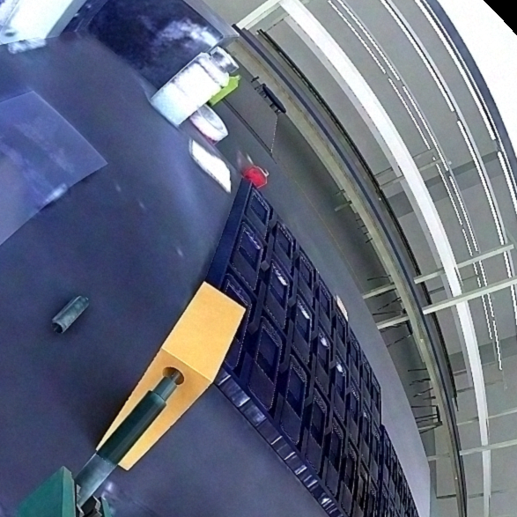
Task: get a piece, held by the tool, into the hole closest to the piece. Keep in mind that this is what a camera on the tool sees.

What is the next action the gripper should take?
Swing the piece's rear end 8 degrees right and 21 degrees toward the camera, pivoting on its leading end. Move the piece 1.1 mm left and 9.7 mm away from the camera. Then slide it straight in.
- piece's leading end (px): (178, 372)
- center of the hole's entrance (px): (173, 376)
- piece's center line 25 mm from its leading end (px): (139, 420)
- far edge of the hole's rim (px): (169, 382)
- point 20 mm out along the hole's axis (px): (153, 409)
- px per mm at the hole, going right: 2.4
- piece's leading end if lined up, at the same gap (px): (168, 384)
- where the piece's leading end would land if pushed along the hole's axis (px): (183, 363)
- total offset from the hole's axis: 9.8 mm
